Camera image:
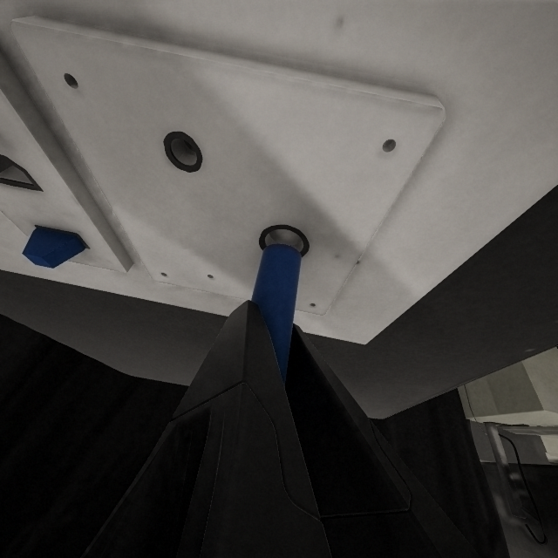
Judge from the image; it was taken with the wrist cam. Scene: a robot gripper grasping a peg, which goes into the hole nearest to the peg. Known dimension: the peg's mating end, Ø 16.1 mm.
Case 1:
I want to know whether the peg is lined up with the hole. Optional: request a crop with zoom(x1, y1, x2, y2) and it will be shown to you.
zoom(210, 190, 390, 370)
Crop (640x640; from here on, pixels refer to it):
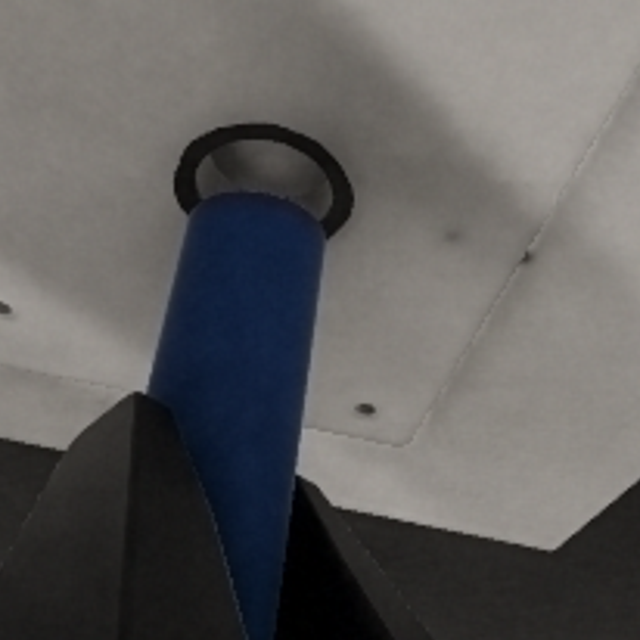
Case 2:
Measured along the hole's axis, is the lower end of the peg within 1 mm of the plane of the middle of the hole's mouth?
no
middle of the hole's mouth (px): (263, 193)
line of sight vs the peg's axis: 54°
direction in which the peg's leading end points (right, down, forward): [0.16, -0.85, 0.50]
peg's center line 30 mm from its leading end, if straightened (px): (205, 469)
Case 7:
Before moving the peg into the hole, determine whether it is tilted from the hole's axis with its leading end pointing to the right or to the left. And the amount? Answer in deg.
left, 1°
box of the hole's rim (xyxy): [194, 139, 332, 241]
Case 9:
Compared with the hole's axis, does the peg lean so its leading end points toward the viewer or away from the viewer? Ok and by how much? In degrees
toward, 6°
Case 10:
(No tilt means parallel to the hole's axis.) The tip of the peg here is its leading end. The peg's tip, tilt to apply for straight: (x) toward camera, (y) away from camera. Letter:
y
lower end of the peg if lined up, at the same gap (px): (251, 245)
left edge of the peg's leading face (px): (187, 218)
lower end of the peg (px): (256, 232)
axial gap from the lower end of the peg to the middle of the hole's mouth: 8.6 mm
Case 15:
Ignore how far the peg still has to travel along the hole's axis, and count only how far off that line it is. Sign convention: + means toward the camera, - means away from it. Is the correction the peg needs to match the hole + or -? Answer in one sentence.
The correction is -.
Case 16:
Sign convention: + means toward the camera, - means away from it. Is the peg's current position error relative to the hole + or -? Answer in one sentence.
The error is +.
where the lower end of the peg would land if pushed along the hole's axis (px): (267, 180)
